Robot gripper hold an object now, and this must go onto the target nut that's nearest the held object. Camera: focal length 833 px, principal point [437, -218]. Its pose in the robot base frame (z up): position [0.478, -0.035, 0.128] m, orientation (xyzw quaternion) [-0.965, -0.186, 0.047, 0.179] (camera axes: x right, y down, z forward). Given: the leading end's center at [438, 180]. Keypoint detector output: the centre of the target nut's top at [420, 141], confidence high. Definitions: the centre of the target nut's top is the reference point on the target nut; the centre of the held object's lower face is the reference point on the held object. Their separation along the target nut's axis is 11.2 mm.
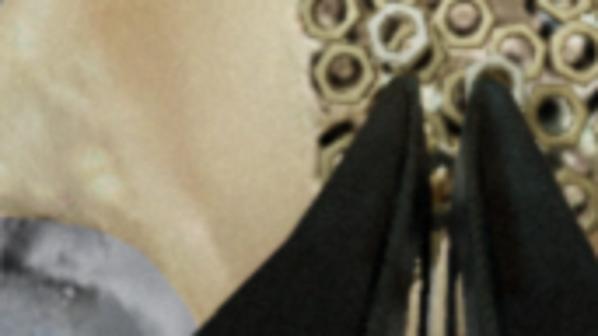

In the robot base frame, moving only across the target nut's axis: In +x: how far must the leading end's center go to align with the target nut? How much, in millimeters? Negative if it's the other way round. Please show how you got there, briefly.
Move right ≈ -2.7 mm, along [0.93, 0.38, 0.00]
Move down in the image ≈ -3.9 mm, along [0.38, -0.93, 0.00]
x: -2.7 × 0.93 + -3.9 × 0.38 = -4.0 mm
So: -4.0

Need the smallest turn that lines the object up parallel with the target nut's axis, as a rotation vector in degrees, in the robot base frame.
[-9, -4, 0]

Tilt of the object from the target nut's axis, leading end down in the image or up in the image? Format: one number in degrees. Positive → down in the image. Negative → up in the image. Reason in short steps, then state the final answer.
Leading end at [438, 180]
10 mm back along its center line: [437, 206]
If it were straight, that would be at [436, 188]
The difference has a component of 18.3 px down in the image
At about 10.38 px/mm, that's 18.3 / 10.38 = 1.8 mm
Its tail end leans asin(1.8 / 10) = 10° that way, so its leading end points up in the image
So: -10

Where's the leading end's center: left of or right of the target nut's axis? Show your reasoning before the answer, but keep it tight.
Leading end at [438, 180], target nut at [420, 141]
Gap along the axis ≈ 11.2 mm
Pushed straight on, it lands at [440, 173]
Its miss has a component of 20.2 px right
Scale that way ≈ 7.57 px/mm
Offset = 20.2 / 7.57 = 2.7 mm
So: Right

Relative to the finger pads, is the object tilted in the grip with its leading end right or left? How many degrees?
0 degrees

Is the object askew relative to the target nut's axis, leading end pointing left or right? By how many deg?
Hard to tell from this view: somewhere between 5 degrees left and 24 degrees right. A closer look or another angle would help.

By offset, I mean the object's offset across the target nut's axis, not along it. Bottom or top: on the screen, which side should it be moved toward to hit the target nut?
top

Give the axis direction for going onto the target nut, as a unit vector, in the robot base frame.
[0.00, 0.00, -1.00]

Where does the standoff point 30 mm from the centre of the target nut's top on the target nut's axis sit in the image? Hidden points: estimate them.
[407, 153]

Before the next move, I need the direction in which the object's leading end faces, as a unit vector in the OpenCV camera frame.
[0.01, 0.19, 0.98]

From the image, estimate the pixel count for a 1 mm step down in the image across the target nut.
8.2

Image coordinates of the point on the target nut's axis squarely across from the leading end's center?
[416, 145]
